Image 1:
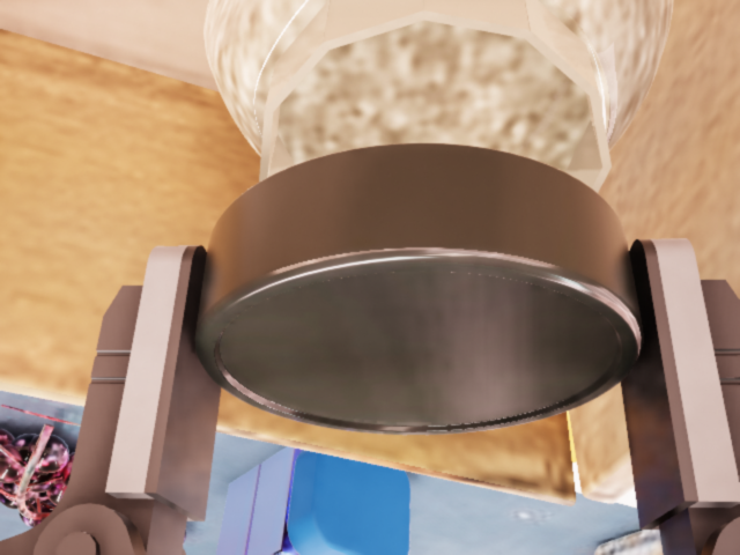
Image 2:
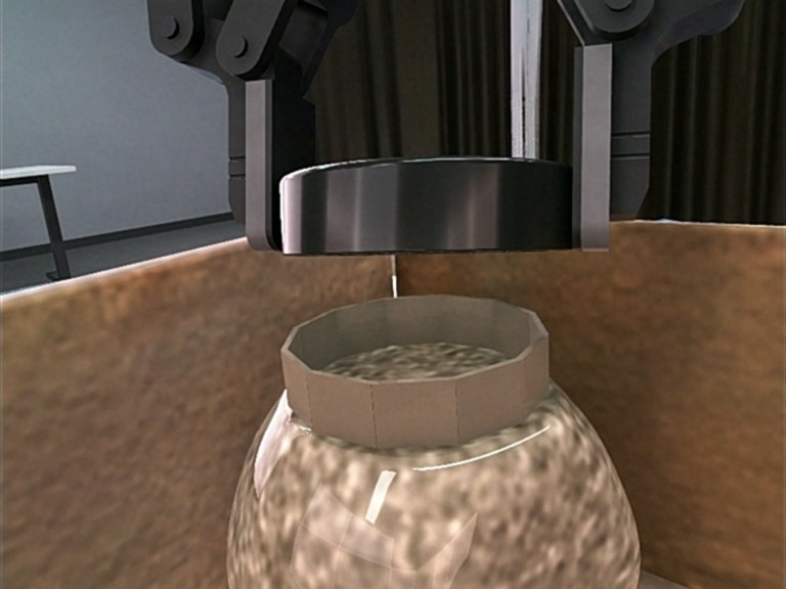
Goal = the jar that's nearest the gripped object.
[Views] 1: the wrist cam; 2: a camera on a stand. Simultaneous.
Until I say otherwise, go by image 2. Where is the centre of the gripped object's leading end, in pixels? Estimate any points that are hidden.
(429, 253)
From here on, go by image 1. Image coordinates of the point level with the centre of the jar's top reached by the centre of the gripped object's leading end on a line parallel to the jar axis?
(415, 206)
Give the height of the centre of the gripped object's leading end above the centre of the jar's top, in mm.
16.0 mm
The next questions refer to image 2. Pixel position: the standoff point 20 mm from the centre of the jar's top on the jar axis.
(407, 242)
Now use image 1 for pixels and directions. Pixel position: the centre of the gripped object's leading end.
(414, 273)
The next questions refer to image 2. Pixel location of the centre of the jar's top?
(413, 330)
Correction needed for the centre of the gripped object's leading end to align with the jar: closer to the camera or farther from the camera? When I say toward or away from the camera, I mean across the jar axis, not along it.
closer
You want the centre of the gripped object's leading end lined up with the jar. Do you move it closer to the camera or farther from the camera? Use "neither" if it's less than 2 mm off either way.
closer
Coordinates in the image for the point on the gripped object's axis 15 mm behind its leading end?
(428, 186)
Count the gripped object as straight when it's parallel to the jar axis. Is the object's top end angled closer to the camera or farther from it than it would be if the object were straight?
It's angled farther from the camera.
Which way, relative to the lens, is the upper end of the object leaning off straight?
Away from the lens
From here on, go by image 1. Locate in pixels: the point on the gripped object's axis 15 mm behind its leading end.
(415, 359)
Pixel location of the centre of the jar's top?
(430, 174)
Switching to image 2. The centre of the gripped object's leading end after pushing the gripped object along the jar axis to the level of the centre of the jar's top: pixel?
(433, 320)
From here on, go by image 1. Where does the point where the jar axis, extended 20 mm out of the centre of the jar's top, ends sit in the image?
(431, 261)
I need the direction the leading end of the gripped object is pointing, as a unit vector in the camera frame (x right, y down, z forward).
[0.02, -0.87, 0.49]
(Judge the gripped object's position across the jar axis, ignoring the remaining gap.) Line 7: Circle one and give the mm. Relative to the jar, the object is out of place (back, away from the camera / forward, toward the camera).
Back, away from the camera, 7.0 mm
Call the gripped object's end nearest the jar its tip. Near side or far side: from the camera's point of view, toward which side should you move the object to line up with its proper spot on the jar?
Near side
